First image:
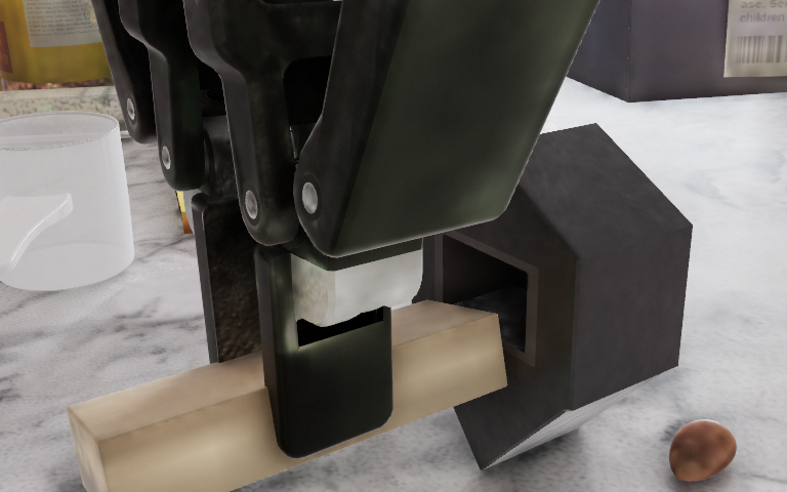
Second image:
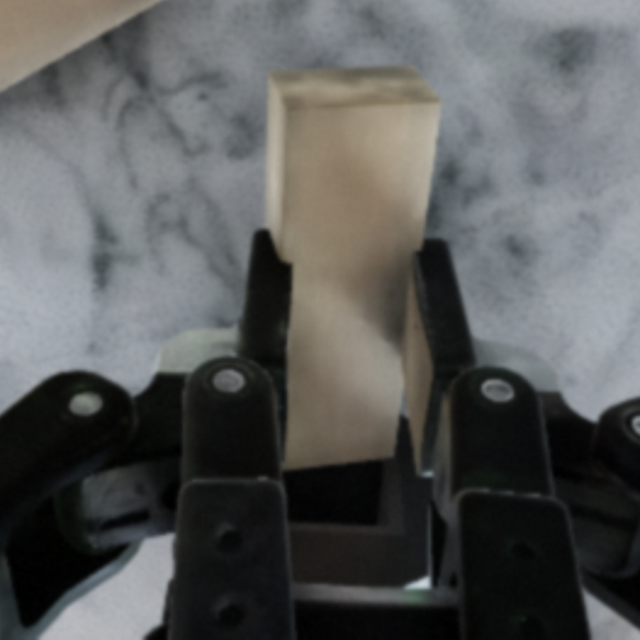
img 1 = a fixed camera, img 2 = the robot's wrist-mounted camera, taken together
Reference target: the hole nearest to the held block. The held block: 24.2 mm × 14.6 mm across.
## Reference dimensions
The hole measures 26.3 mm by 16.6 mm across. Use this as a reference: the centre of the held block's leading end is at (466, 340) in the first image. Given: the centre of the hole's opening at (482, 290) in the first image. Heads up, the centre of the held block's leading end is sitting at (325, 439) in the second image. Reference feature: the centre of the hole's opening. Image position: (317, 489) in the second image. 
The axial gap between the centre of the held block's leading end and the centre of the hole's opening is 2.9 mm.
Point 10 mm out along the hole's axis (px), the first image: (441, 303)
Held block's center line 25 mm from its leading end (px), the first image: (360, 375)
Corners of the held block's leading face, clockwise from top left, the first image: (427, 298), (498, 313), (508, 386), (437, 364)
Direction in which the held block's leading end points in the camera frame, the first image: [0.84, -0.21, 0.50]
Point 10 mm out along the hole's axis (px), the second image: (320, 450)
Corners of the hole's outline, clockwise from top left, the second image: (251, 454), (384, 461), (388, 526), (245, 519)
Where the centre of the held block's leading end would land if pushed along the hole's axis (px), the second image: (324, 449)
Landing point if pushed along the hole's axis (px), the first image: (477, 336)
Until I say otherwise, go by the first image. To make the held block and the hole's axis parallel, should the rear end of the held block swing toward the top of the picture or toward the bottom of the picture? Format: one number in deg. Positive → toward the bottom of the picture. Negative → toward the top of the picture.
+0.3
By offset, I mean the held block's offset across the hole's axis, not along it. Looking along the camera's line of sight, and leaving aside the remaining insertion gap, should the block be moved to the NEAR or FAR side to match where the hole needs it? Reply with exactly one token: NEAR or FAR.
NEAR
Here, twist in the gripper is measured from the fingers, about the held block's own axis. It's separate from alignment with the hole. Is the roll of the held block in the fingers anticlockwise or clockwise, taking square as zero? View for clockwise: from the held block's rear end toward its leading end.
Anticlockwise
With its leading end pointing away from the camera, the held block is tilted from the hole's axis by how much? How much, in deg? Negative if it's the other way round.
-0.3
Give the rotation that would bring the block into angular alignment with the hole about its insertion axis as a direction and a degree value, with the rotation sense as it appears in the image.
clockwise 13.7 deg
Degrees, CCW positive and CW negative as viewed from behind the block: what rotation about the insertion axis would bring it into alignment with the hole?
-13.7°
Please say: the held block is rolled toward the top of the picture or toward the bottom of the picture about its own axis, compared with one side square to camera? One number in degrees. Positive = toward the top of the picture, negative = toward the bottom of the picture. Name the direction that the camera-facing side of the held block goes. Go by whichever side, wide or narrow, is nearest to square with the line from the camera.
-19.2
